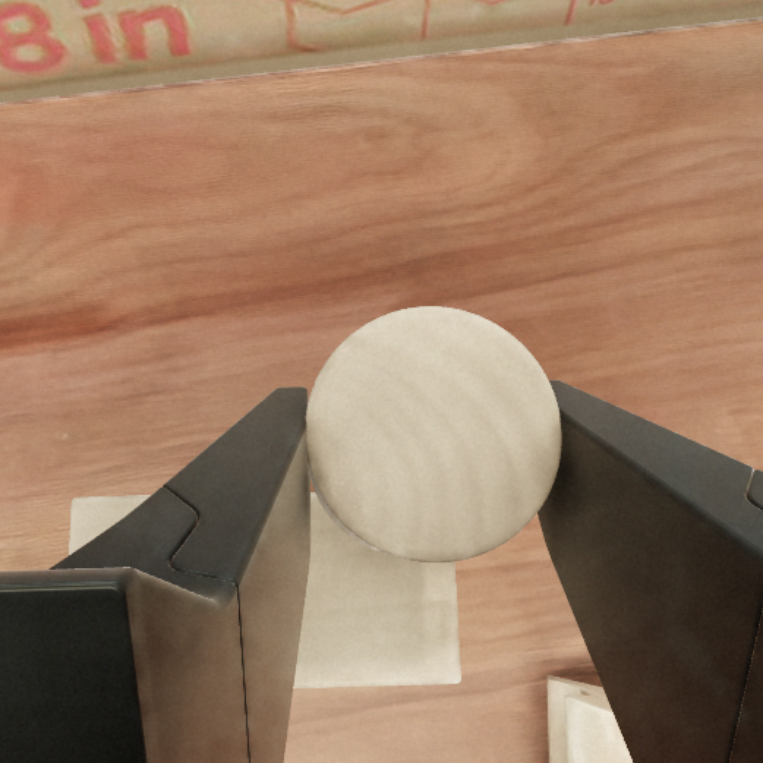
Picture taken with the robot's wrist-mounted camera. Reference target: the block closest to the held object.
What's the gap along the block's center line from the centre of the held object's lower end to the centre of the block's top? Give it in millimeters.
Hard to tell when looking along the axis: about 6 to 21 mm. A side view would settle it.
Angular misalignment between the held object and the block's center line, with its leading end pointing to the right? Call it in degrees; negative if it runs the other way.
0
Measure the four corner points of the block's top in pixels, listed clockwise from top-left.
(69,496), (453,488), (463,685), (60,697)
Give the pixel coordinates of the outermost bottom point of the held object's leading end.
(409,556)
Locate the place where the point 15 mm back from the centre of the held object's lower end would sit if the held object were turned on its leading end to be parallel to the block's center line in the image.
(419,446)
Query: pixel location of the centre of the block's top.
(262,589)
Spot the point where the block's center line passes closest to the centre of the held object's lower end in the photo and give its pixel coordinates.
(256,598)
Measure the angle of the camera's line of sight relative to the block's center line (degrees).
6°
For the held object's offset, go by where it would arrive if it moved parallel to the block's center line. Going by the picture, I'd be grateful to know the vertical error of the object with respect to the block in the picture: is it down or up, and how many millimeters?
Up, 20.0 mm
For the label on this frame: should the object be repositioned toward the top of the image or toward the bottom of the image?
Bottom
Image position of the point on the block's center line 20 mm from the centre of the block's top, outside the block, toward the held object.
(254,602)
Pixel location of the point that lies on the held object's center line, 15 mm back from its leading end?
(419,445)
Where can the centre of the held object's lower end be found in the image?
(407,454)
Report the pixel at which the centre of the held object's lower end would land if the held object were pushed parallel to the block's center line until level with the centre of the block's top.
(397,459)
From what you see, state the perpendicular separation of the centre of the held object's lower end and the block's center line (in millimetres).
29.3 mm
